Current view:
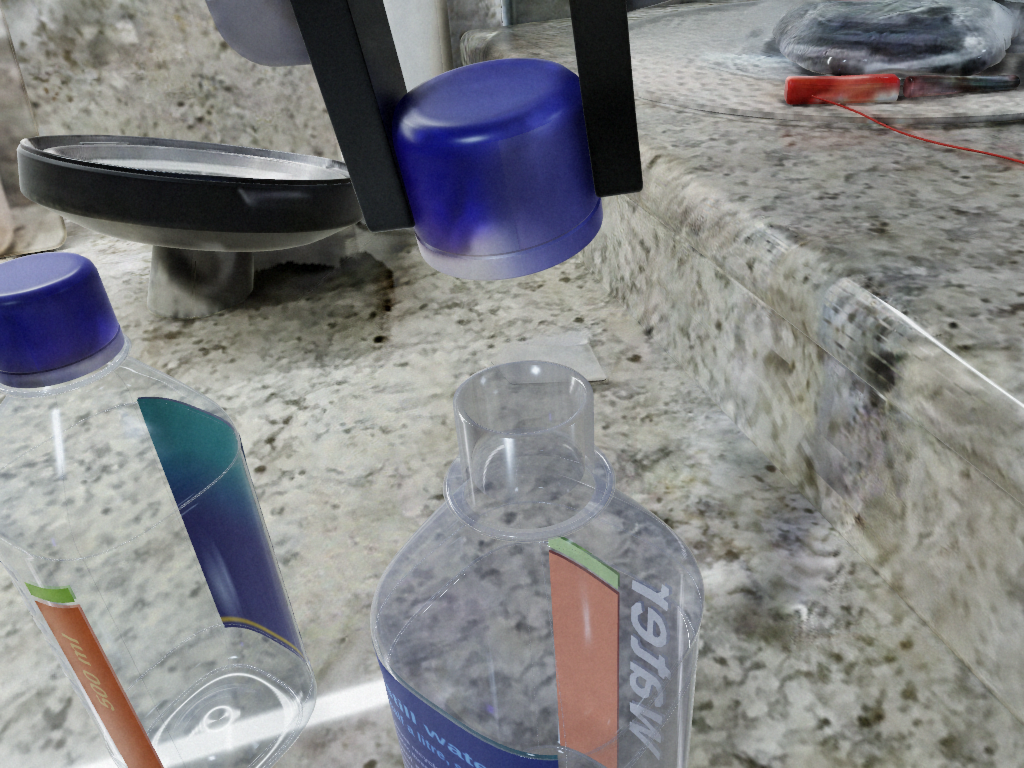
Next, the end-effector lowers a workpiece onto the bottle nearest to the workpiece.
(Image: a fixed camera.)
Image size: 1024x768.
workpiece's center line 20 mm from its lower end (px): (486, 112)
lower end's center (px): (510, 228)
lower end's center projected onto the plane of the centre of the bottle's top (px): (521, 379)
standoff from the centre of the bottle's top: 29.7 mm
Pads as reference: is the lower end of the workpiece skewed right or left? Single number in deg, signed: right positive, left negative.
0
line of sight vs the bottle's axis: 56°
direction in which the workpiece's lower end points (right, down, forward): [0.18, 0.74, 0.64]
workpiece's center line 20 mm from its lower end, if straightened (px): (501, 104)
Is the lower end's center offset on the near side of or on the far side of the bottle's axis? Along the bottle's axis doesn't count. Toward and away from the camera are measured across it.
far side
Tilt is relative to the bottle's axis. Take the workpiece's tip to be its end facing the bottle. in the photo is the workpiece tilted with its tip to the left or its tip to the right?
right
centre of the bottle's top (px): (522, 396)
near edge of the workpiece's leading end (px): (515, 279)
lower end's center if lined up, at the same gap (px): (511, 242)
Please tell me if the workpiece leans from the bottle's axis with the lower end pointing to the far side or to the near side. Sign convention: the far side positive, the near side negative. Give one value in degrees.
8
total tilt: 10°
